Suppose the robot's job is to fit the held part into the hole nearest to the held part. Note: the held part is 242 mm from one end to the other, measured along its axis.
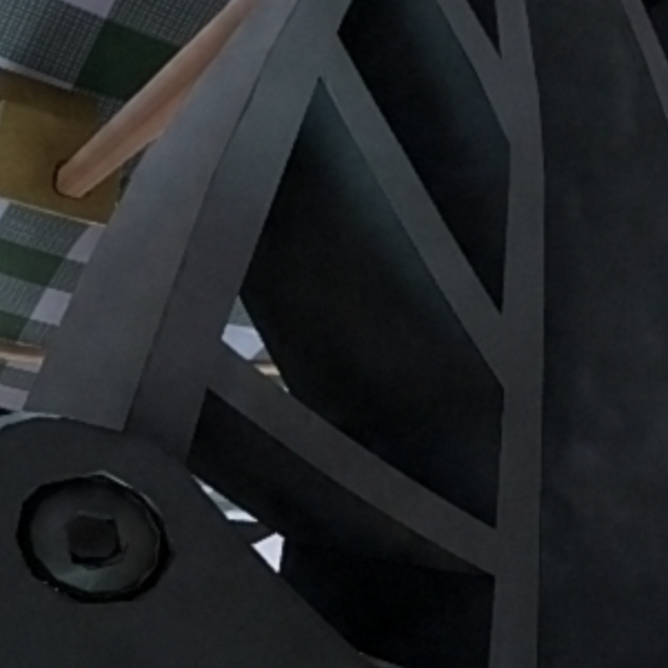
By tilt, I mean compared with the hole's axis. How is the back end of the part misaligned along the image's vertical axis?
Tilted up
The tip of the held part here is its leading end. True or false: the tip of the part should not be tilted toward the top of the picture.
False
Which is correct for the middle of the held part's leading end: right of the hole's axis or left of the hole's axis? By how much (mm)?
1.2 mm left
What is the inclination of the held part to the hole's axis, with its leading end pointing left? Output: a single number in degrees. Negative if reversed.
0.7
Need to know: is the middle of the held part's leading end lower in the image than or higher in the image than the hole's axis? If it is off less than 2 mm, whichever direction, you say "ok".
ok
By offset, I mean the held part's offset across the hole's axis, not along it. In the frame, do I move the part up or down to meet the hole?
up
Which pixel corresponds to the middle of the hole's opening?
[73, 180]
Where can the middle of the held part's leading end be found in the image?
[69, 183]
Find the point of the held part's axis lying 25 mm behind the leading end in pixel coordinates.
[95, 161]
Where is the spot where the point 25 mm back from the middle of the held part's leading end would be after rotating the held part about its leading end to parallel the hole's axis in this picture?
[90, 183]
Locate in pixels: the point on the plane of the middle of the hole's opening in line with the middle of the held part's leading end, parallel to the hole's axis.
[66, 183]
